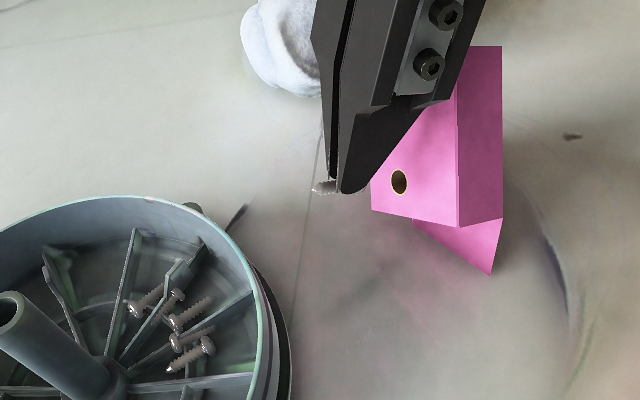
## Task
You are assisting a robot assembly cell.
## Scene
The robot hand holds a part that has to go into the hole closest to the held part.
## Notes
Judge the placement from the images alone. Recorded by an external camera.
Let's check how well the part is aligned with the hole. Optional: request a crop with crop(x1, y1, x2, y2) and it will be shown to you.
crop(260, 90, 460, 290)
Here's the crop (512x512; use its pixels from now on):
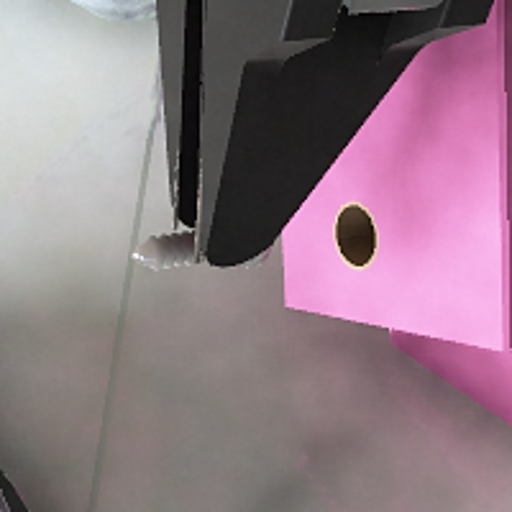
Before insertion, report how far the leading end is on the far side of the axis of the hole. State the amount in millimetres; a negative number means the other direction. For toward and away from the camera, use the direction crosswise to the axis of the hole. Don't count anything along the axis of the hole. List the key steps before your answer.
Leading end at (261, 236), hole at (355, 235)
Gap along the axis ≈ 15.7 mm
Pushed straight in, it lands at (378, 218)
Its miss has a component of 25.3 px closer to the camera
Scale that way ≈ 5.9 px/mm
Offset = 25.3 / 5.9 = 4.3 mm
Answer: -4.3
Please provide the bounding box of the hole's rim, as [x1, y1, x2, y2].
[335, 205, 375, 266]
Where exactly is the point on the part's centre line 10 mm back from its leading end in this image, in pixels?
(179, 249)
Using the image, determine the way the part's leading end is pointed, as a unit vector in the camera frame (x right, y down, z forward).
[0.85, -0.14, 0.50]
